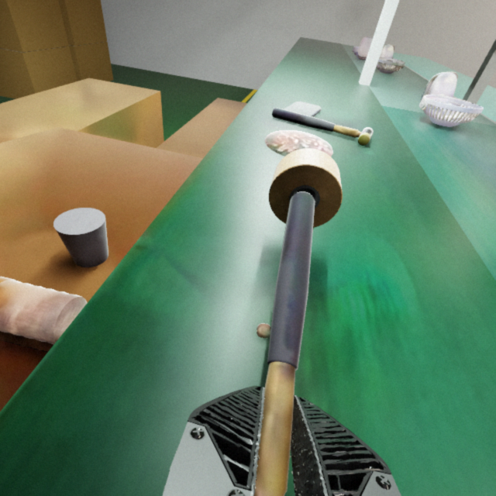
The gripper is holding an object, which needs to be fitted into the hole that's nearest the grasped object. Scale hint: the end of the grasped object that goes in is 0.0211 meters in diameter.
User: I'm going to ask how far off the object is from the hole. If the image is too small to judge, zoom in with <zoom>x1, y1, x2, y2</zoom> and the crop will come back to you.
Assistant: <zoom>250, 170, 350, 270</zoom>
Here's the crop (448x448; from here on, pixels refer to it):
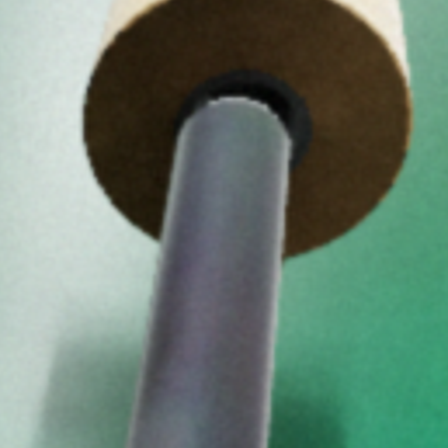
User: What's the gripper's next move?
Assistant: Tilt the object's rear end 8° to the near side, pivoting on its leading end. Shift the object 1.5 mm right and 3.7 mm to the far side. Then push it straight in.
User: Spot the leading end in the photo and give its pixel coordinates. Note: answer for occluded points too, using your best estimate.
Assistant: (234, 134)
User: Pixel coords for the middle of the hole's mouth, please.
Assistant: (242, 132)
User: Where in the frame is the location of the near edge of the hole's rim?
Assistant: (247, 81)
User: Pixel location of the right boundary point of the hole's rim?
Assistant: (299, 135)
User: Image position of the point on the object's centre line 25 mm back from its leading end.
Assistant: (224, 218)
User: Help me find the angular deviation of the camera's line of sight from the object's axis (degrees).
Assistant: 37°
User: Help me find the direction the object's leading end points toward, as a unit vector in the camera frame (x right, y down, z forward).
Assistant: [0.20, -0.72, 0.66]
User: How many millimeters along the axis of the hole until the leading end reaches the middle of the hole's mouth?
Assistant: 7.6 mm
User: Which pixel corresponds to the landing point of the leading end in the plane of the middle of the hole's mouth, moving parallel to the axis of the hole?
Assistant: (236, 115)
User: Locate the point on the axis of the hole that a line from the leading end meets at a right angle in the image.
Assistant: (241, 151)
